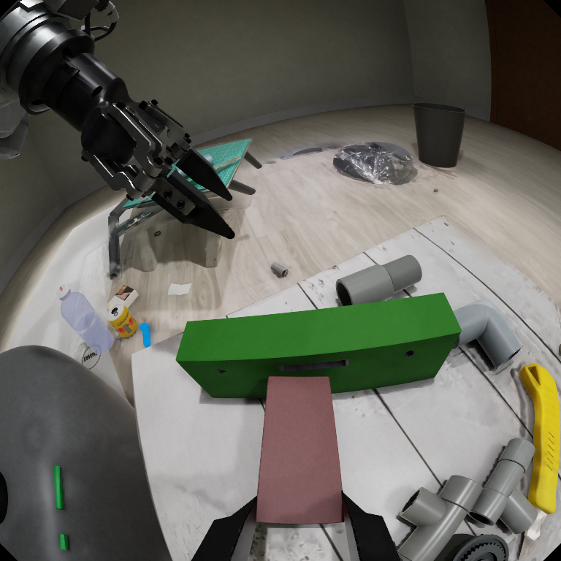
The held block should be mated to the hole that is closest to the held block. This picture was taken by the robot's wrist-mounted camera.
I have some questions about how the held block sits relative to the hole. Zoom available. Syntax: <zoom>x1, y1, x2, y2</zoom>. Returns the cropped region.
<zoom>170, 290, 400, 520</zoom>
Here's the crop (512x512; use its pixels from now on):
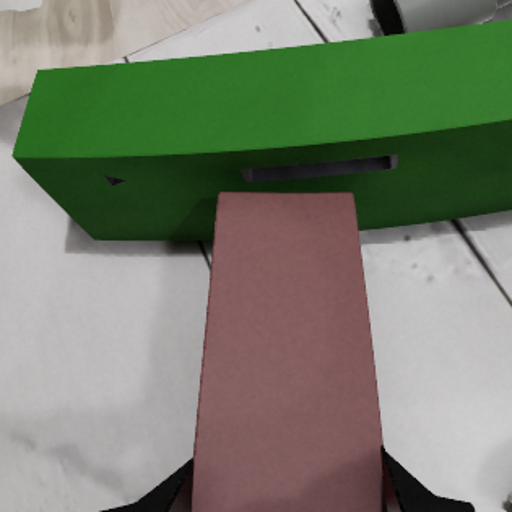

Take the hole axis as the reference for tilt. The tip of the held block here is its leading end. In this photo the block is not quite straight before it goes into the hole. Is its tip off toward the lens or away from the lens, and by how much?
Away from the lens, 5°

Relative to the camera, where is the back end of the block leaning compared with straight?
Toward the camera

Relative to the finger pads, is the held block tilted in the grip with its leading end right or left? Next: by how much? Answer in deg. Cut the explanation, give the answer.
right, 1 deg

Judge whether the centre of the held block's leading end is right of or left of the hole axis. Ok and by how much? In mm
left, 9 mm

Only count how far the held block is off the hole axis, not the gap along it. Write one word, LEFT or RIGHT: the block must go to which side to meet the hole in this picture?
RIGHT

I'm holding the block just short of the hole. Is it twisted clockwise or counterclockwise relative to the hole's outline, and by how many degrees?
Clockwise, 12 degrees.

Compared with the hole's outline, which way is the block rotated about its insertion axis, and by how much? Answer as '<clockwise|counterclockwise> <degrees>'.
clockwise 12

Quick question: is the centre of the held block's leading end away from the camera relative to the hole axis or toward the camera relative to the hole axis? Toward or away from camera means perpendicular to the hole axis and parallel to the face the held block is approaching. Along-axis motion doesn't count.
away

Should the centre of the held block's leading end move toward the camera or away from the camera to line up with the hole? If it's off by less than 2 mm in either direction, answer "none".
toward

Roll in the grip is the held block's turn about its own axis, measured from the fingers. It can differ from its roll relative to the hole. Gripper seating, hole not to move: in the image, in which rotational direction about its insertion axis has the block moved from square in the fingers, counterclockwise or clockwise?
Clockwise

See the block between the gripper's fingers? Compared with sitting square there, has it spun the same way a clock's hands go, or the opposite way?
It has spun the same way as a clock's hands, by 7°.

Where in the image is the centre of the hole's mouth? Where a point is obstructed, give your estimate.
(319, 169)

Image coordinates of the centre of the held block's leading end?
(285, 198)

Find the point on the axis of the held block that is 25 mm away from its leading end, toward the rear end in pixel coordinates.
(287, 282)

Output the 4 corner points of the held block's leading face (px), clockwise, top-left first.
(218, 189), (353, 191), (349, 204), (218, 202)

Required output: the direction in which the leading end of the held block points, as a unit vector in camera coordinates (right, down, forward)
[0.02, -0.62, 0.78]

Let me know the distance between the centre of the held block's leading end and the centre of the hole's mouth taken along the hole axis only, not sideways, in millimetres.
6 mm

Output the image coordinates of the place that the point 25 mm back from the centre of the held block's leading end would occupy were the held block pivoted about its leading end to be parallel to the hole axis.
(286, 285)

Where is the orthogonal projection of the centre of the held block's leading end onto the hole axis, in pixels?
(320, 188)

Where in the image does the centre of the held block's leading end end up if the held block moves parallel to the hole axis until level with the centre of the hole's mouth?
(285, 179)
